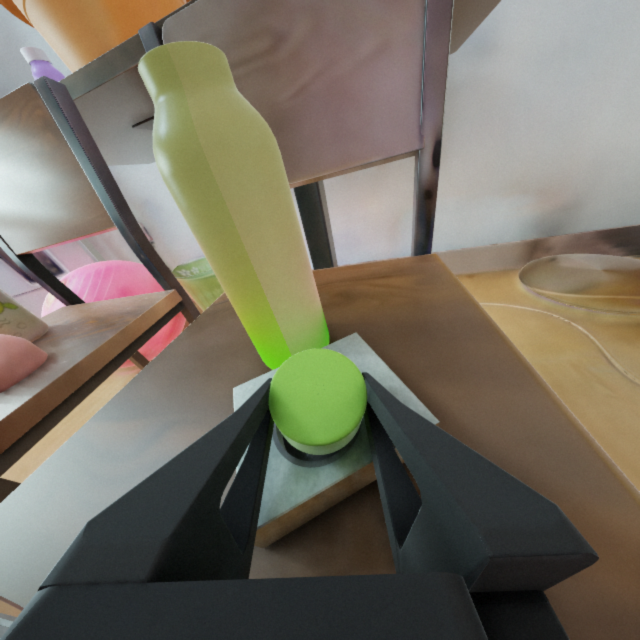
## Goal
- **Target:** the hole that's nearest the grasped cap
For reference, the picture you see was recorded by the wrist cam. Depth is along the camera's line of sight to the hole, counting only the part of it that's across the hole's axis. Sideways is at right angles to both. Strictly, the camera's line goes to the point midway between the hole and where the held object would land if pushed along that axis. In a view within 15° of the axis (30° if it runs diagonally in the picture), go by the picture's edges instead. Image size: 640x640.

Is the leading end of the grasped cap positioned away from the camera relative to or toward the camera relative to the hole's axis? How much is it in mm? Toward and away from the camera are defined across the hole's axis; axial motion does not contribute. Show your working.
Bottom at [319, 404], hole at [315, 413]
Gap along the axis ≈ 9.2 mm
Pushed straight in, it lands at [322, 413]
Its miss has a component of 2.8 px toward the camera
Scale that way ≈ 1.57 px/mm
Offset = 2.8 / 1.57 = 1.8 mm
Answer: Toward, 1.8 mm
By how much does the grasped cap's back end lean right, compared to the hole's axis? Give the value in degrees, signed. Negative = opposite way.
5
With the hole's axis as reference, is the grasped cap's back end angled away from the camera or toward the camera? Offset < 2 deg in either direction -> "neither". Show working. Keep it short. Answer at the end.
If it were straight, the grasped cap would be seen about 33° from end-on
It's seen about 20° from end-on
Its back end leans 33 - 20 = 13° toward the camera, so its bottom points away from the camera
Answer: Toward
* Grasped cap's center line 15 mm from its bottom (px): [317, 394]
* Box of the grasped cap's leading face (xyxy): [276, 366, 362, 455]
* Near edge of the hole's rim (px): [333, 455]
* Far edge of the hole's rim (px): [303, 382]
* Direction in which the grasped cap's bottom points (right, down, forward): [0.04, 0.67, 0.74]
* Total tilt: 15 deg
